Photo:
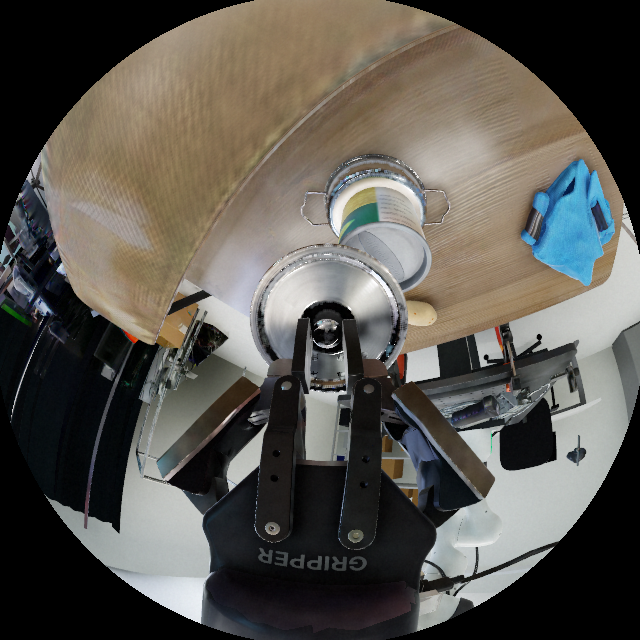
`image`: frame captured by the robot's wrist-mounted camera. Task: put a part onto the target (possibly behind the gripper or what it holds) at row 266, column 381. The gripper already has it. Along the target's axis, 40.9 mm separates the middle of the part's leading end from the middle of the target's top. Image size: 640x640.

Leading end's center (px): (328, 325)
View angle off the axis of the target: 43 degrees
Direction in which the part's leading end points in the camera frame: [0.08, -0.35, 0.93]
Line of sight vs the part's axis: 22 degrees
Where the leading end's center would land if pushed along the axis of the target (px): (335, 277)
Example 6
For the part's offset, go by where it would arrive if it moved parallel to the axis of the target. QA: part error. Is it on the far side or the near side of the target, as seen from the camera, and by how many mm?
Far side, 13.3 mm
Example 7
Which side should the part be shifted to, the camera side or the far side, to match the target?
The camera side, 13.3 mm.
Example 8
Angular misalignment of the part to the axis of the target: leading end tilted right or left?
Left
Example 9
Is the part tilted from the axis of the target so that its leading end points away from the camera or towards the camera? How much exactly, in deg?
Away, 36 degrees
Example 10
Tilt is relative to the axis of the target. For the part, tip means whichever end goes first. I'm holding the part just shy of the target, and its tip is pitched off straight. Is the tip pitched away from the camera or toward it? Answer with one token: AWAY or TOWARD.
AWAY
